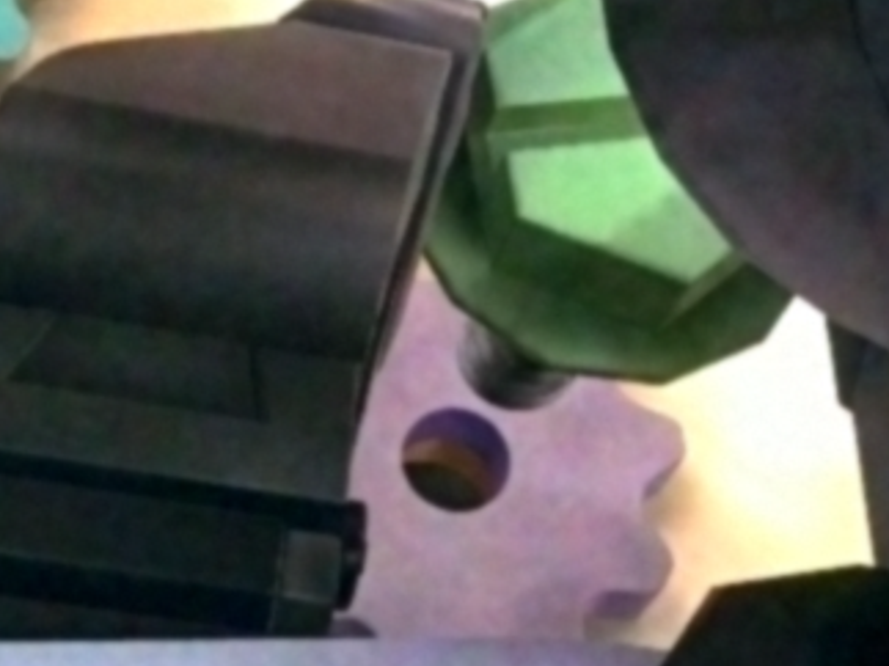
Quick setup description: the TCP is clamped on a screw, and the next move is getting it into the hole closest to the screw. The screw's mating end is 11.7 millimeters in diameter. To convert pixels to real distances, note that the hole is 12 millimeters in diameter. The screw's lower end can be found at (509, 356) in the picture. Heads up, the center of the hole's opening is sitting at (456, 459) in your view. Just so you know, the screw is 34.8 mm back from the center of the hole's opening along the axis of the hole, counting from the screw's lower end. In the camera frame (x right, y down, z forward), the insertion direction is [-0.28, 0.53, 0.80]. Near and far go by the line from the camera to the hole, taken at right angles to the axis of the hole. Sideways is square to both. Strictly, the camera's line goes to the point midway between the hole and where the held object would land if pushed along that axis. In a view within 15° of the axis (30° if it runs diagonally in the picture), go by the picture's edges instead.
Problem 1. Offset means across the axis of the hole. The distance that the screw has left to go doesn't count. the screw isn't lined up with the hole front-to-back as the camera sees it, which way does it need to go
back, away from the camera
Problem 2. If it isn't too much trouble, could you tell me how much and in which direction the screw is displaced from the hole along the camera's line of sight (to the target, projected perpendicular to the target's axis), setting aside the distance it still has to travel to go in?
4.2 mm toward the camera
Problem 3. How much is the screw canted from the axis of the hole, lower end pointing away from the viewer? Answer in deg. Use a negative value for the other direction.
6.3
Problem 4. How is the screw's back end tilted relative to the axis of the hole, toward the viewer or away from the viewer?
toward
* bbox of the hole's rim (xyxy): [402, 408, 509, 511]
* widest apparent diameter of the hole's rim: 110 px
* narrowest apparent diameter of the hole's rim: 101 px
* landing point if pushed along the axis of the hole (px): (439, 491)
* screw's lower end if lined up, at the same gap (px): (526, 322)
